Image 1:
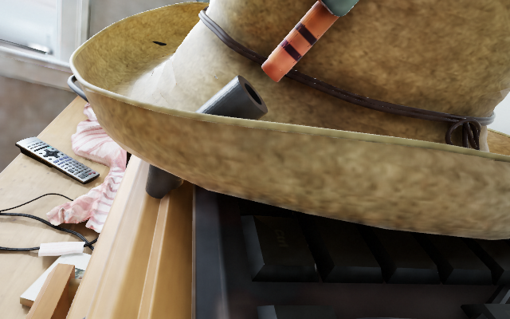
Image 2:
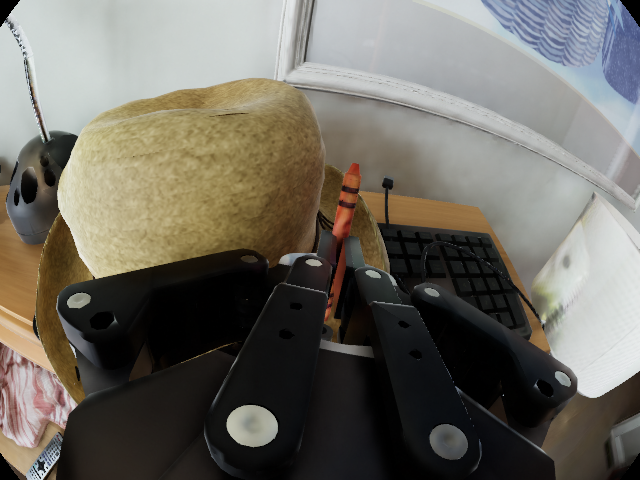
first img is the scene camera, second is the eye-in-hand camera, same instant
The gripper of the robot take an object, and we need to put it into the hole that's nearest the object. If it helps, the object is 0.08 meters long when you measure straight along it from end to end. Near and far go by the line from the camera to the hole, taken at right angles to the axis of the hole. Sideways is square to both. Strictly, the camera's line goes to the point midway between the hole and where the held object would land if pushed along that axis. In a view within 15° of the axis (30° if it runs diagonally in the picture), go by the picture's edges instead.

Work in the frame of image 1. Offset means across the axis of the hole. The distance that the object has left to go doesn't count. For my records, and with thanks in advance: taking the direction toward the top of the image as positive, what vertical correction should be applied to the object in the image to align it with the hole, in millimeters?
-1.6 mm
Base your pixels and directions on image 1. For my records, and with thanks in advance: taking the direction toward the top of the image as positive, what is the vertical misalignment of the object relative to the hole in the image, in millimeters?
+1.6 mm
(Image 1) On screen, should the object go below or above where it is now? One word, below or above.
below
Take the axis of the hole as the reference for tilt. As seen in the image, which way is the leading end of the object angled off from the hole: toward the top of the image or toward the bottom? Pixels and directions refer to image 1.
bottom
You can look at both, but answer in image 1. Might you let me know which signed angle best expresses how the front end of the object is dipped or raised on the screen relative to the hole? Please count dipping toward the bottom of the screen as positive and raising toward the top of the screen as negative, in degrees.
+8°
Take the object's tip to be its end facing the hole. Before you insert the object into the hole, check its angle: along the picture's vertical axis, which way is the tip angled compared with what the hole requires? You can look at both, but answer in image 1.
Down
